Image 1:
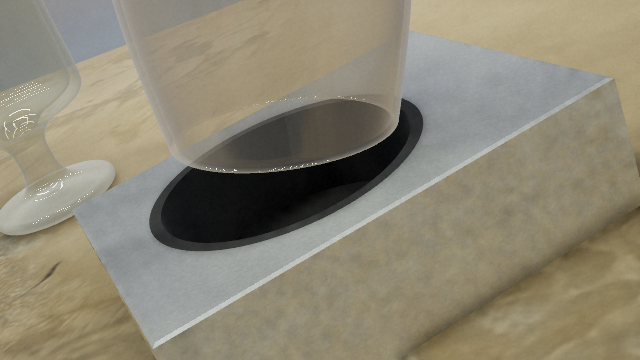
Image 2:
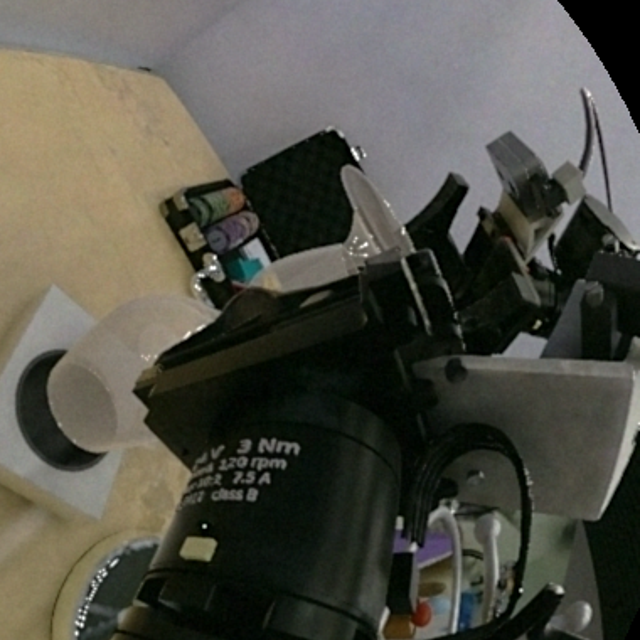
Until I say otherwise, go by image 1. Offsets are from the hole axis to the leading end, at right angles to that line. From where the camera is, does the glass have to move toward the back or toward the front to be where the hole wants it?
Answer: back
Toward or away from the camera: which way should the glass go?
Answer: Away from the camera
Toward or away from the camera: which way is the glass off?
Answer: Toward the camera
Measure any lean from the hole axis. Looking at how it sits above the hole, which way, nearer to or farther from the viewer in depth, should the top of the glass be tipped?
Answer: Toward the viewer
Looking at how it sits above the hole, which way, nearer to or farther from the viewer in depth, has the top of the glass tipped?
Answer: Away from the viewer
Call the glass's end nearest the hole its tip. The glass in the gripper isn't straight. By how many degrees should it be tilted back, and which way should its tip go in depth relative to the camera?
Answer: 2°, tip away from the camera
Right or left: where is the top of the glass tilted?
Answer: right
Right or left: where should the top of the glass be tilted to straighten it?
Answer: left
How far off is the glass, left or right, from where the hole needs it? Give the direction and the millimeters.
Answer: 4 mm right
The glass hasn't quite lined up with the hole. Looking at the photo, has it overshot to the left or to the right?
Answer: It has overshot to the right.
